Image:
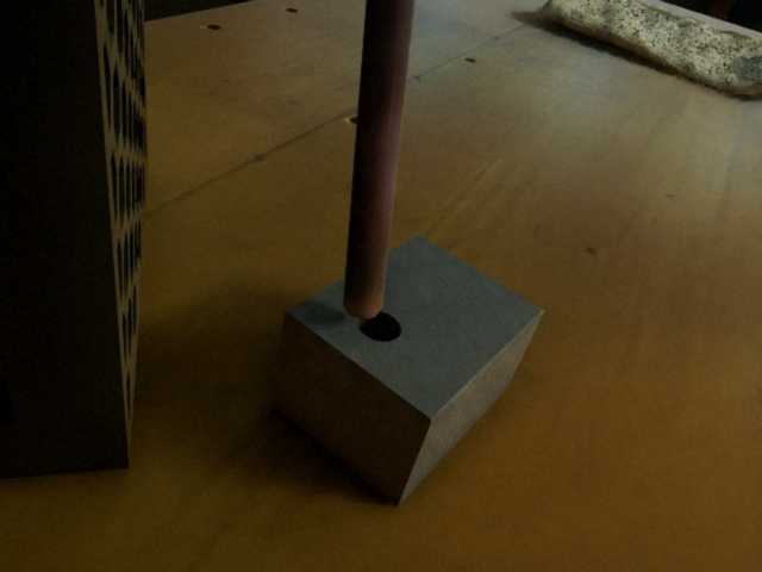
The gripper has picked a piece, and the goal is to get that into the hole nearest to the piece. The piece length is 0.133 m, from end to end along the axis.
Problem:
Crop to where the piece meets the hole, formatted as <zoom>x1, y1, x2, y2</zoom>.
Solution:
<zoom>240, 180, 450, 390</zoom>
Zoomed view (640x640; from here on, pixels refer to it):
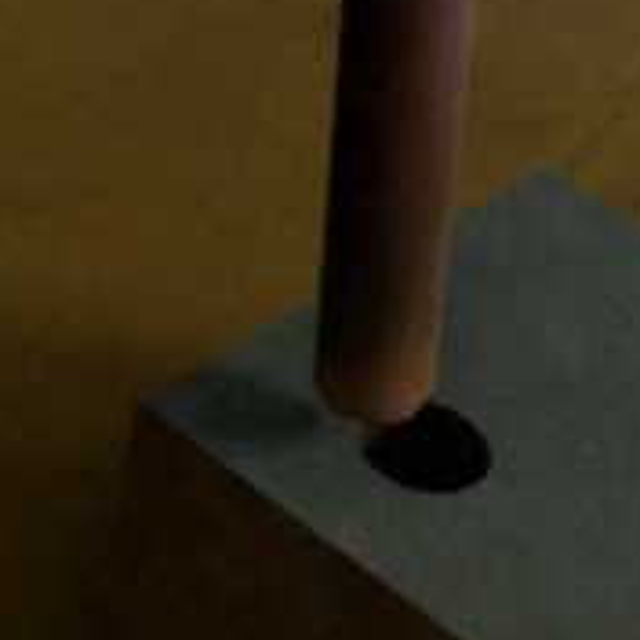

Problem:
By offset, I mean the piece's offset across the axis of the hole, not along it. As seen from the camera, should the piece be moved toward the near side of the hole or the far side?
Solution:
far

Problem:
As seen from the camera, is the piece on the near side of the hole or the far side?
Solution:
near

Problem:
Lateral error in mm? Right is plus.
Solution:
-4.8 mm

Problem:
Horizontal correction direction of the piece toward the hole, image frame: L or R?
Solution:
R

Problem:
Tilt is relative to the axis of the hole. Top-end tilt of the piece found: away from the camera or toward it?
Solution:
The top end is tilted 11° away from the camera.

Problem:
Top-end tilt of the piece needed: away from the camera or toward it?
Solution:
The top end needs tilting 11° toward the camera.

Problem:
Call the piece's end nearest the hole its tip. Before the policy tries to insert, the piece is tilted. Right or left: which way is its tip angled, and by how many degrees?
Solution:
Right, 8 degrees

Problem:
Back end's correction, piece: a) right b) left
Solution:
a
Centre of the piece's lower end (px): [369, 403]
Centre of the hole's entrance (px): [423, 444]
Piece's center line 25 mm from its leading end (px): [398, 91]
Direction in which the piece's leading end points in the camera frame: [-0.09, 0.89, 0.44]
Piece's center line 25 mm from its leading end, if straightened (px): [438, 130]
